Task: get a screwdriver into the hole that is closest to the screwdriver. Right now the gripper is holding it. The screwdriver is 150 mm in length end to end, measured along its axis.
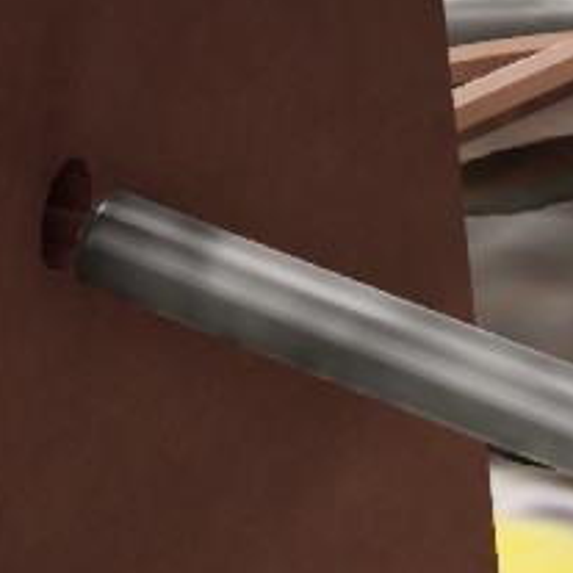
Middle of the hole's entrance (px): [66, 215]
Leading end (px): [90, 233]
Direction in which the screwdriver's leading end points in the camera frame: [-0.89, -0.36, 0.27]
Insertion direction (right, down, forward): [-0.90, -0.20, 0.39]
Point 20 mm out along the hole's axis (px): [428, 290]
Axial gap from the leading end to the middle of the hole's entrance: 1.3 mm
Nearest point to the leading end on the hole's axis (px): [88, 220]
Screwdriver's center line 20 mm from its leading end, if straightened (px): [453, 308]
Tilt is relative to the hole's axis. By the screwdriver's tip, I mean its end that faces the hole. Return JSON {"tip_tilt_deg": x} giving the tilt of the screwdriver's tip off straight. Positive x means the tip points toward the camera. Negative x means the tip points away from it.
{"tip_tilt_deg": 7}
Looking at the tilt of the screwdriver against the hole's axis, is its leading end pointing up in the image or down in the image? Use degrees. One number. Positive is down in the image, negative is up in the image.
-9
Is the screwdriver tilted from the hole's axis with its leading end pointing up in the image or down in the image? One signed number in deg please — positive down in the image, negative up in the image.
-9
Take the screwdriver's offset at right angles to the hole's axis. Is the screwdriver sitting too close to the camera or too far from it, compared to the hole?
Too far
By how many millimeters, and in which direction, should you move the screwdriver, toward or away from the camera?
0.6 mm toward the camera
